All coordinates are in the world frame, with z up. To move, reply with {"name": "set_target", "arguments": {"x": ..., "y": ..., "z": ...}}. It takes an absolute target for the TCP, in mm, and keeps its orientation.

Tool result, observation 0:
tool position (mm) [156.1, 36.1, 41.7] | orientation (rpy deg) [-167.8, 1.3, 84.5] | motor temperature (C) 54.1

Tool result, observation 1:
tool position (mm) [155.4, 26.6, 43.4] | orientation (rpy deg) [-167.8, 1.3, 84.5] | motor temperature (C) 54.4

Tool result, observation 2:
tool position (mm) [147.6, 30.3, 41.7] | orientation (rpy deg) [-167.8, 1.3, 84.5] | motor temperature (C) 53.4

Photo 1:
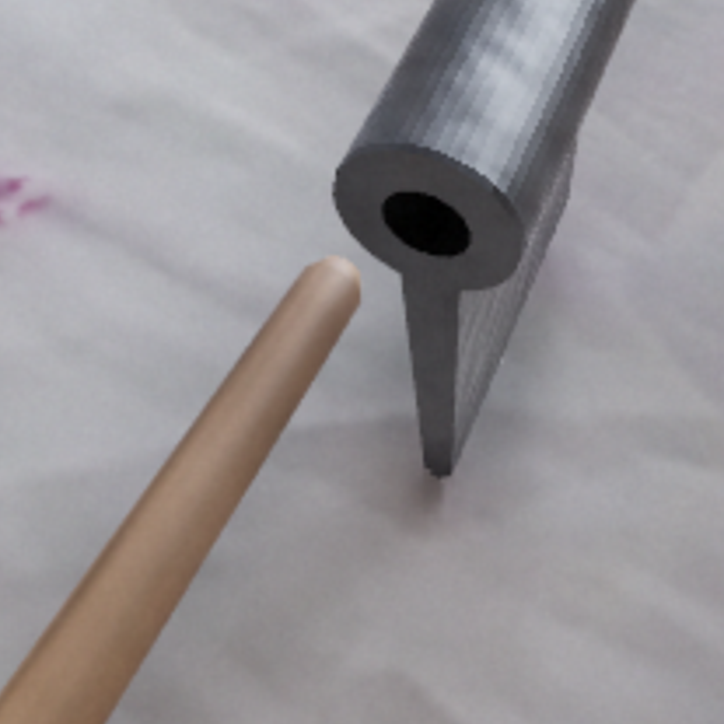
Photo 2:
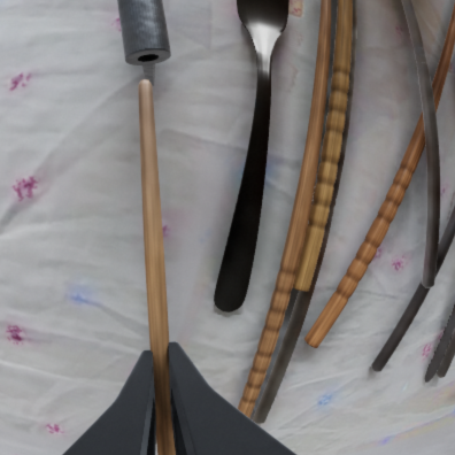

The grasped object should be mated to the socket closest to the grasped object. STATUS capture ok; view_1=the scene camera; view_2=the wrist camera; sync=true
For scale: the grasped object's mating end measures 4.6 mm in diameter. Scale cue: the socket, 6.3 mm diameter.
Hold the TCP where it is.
{"name": "set_target", "arguments": {"x": 147.6, "y": 30.3, "z": 41.7}}
